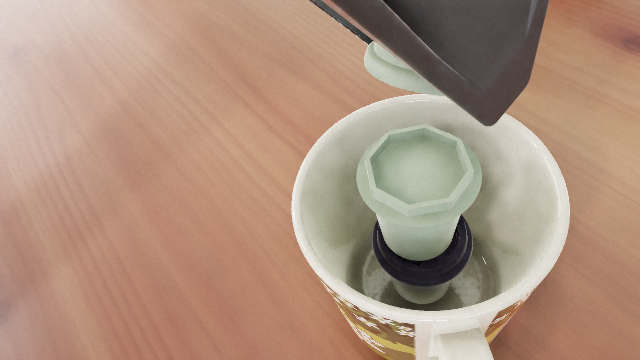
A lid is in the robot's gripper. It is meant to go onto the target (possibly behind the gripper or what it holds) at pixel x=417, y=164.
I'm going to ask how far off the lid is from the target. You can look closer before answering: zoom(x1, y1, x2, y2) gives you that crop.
zoom(320, 0, 640, 320)
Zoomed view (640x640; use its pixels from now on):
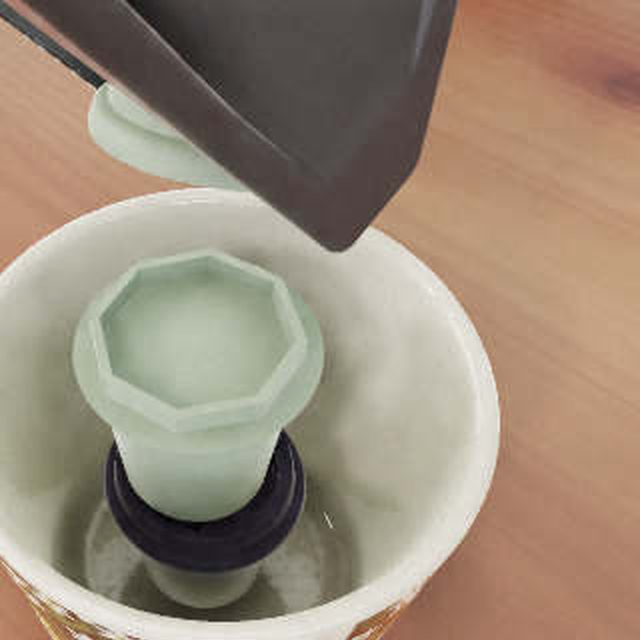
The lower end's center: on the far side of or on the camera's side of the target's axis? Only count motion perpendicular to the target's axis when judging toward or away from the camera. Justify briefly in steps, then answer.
Lower end at (241, 129), target at (194, 328)
Gap along the axis ≈ 29.7 mm
Pushed straight on, it lands at (233, 289)
Its miss has a component of 39.2 px away from the camera
Scale that way ≈ 5.51 px/mm
Offset = 39.2 / 5.51 = 7.1 mm
Answer: Far side
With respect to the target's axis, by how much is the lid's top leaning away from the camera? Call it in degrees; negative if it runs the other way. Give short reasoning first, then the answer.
If it were straight, the lid would be seen about 49° from end-on
It's seen about 70° from end-on
Its top leans 70 - 49 = 21° away from the camera, so its lower end points towards the camera
Answer: 21
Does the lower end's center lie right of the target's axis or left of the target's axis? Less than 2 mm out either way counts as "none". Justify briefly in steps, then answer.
Lower end at (241, 129), target at (194, 328)
Gap along the axis ≈ 29.7 mm
Pushed straight on, it lands at (233, 289)
Its miss has a component of 37.4 px right
Scale that way ≈ 7.19 px/mm
Offset = 37.4 / 7.19 = 5.2 mm
Answer: Right
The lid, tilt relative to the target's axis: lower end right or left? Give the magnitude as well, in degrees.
6° left
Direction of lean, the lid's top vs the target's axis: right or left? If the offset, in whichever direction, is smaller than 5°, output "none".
Right
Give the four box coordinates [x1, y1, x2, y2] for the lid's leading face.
[88, 81, 404, 194]
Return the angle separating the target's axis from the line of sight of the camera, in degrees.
37
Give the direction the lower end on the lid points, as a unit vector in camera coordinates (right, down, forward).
[0.01, 0.82, 0.57]
